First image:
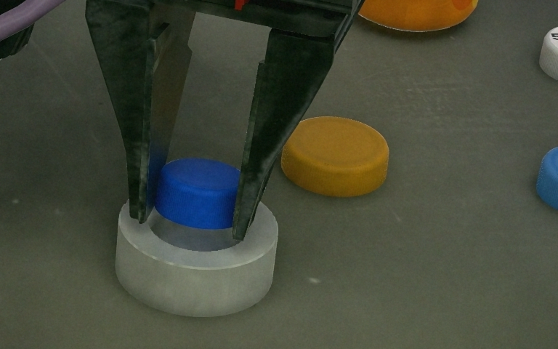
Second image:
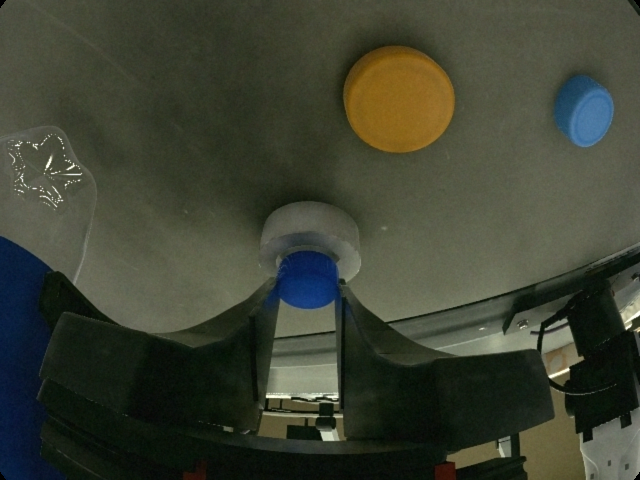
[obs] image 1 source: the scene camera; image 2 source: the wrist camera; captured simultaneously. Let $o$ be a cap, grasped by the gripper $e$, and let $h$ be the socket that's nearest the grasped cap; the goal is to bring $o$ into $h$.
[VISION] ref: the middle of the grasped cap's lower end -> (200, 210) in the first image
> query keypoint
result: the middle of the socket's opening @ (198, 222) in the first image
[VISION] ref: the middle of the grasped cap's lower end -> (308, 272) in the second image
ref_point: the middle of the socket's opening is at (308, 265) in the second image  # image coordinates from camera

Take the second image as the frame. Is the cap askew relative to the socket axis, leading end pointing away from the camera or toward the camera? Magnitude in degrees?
away, 10 deg

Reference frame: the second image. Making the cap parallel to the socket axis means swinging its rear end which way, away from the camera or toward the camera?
away

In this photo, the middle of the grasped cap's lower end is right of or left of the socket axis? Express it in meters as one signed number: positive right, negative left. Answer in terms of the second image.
-0.0002

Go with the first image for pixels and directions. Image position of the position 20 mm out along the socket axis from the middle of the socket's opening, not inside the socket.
(203, 172)

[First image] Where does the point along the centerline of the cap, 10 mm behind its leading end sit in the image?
(204, 183)

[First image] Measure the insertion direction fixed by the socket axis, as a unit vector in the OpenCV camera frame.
[-0.10, 0.84, 0.53]

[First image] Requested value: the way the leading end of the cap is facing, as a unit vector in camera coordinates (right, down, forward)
[-0.15, 0.92, 0.37]

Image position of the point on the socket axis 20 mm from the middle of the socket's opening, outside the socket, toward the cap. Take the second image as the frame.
(307, 299)

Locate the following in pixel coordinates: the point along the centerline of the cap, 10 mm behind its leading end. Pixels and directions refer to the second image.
(307, 287)

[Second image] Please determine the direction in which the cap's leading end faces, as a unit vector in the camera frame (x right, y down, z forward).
[0.02, -0.65, 0.76]

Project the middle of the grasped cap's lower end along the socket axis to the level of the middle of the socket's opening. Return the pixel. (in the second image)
(308, 265)

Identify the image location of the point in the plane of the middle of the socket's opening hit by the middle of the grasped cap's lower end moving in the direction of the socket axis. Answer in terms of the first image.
(198, 221)
